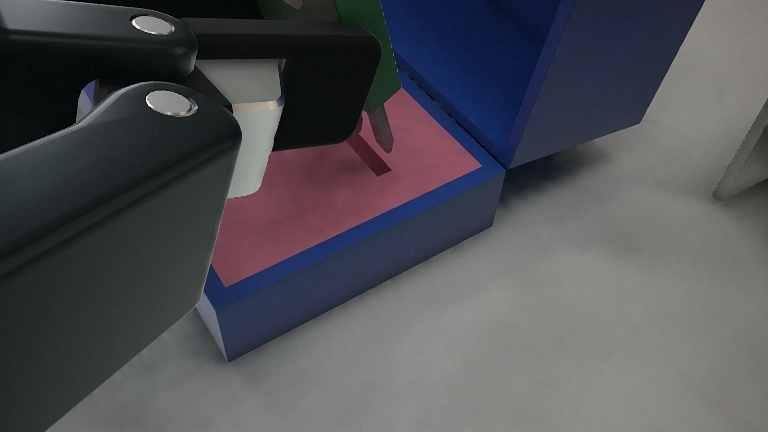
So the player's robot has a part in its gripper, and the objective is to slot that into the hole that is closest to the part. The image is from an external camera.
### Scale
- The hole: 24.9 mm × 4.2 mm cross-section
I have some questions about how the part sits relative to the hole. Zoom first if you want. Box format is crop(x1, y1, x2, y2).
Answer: crop(190, 0, 480, 290)
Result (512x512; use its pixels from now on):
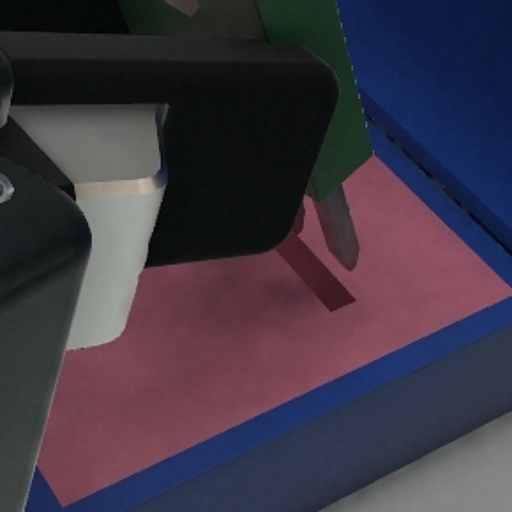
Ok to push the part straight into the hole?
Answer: No. Swing the part's rear end 14° to the right and 8° away from the viewer, pivoting on its lower end. Roll it 11° clockwise, as seen from its rear end. Shift the part 0.6 mm to the left. Then guide it straight in.
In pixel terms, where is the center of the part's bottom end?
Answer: (297, 231)
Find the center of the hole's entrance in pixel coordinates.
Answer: (292, 249)
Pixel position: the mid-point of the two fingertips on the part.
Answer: (214, 75)
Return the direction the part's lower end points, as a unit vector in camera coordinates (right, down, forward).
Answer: [0.19, 0.53, 0.82]
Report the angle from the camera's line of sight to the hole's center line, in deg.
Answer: 47
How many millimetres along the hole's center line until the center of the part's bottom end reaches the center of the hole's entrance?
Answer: 3.2 mm
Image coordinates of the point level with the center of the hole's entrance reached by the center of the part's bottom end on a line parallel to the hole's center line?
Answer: (296, 248)
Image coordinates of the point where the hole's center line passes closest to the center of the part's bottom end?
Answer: (292, 231)
